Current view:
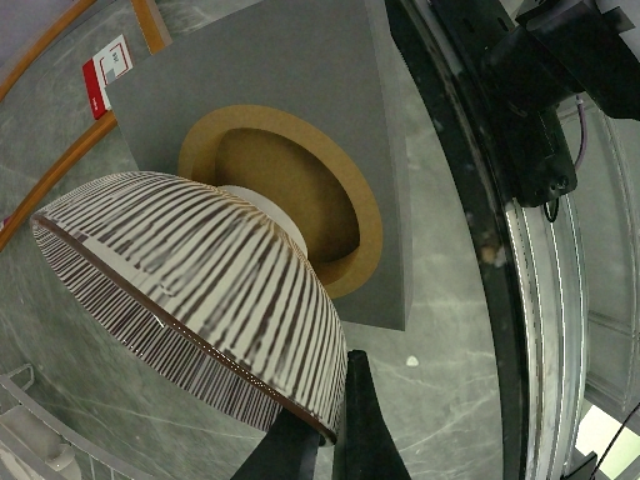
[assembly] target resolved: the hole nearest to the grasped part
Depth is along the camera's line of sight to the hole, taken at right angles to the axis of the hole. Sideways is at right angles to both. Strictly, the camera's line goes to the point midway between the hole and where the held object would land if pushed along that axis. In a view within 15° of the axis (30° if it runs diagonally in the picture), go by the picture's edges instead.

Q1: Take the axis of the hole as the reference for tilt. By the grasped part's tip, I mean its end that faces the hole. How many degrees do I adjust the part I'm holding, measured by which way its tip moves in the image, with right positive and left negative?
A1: 2°

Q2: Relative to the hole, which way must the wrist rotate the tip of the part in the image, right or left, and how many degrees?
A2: Right, 2 degrees

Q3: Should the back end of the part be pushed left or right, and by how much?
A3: Left, 2°

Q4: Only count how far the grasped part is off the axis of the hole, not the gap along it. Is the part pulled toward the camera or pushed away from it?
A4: pushed
